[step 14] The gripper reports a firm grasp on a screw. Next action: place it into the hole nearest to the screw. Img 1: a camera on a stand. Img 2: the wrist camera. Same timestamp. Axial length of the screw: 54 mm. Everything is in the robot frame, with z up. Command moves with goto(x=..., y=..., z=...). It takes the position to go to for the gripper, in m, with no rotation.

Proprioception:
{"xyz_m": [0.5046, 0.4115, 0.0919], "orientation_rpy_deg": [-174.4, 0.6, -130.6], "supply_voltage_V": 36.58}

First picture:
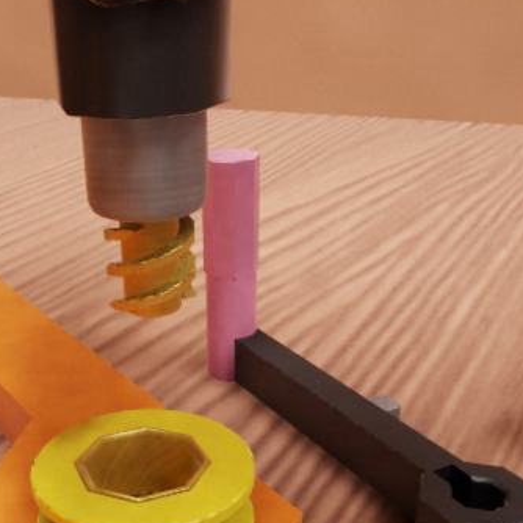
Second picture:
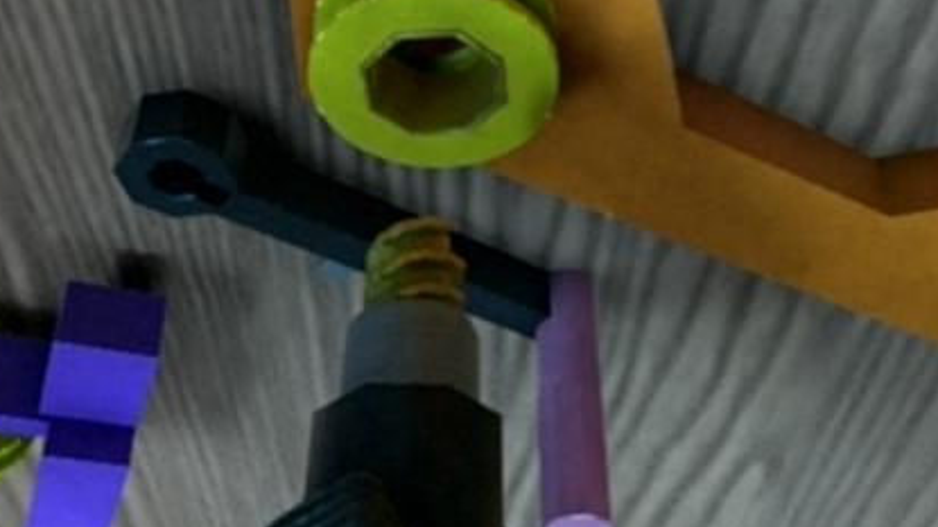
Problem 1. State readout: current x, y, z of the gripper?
[0.5046, 0.4115, 0.0919]
